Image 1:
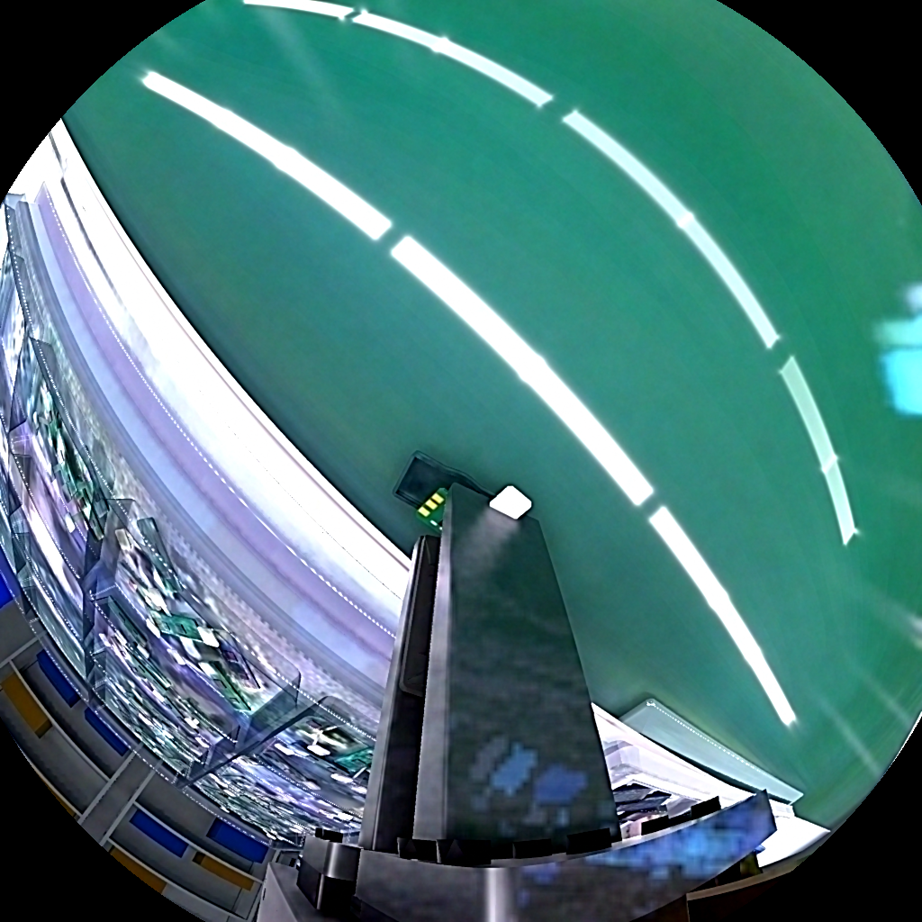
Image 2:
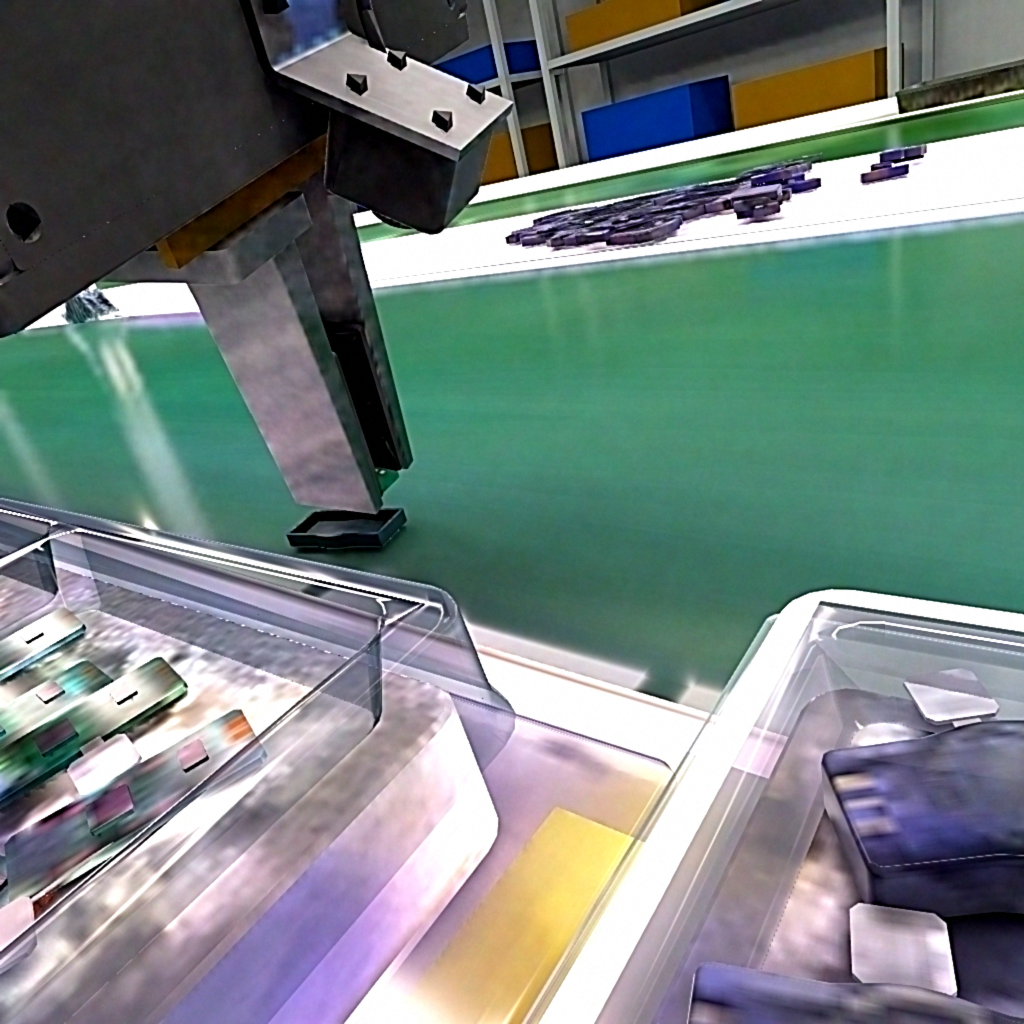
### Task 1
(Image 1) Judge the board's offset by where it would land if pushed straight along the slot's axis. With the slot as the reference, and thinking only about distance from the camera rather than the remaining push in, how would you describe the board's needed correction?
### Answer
Closer to the camera

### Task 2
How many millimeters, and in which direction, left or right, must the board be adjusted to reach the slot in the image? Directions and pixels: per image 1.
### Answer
7 mm, left

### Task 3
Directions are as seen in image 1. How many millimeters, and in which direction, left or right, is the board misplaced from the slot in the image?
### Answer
7 mm, right

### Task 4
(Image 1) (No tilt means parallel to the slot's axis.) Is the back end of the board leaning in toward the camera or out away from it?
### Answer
away

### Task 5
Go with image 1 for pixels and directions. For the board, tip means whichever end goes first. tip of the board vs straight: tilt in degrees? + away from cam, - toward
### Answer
-13.9°

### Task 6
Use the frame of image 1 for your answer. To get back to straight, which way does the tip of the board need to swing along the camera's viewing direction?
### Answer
Away from the camera
